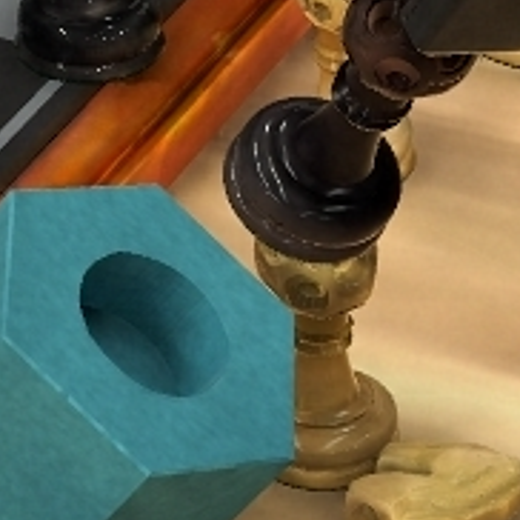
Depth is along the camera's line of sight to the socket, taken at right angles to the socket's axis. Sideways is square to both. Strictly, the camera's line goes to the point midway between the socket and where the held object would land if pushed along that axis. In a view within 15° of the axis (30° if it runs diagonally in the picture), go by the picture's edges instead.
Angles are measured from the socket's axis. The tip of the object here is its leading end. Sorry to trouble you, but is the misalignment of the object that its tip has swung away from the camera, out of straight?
Yes

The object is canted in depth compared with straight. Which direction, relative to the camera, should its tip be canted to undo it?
Toward the camera

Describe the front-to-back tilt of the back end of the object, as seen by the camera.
Leaning toward the camera

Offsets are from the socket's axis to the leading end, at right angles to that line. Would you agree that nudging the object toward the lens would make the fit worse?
Yes

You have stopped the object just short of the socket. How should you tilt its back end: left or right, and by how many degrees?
Right, 7°

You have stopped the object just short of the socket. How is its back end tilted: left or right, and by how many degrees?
Left, 7°
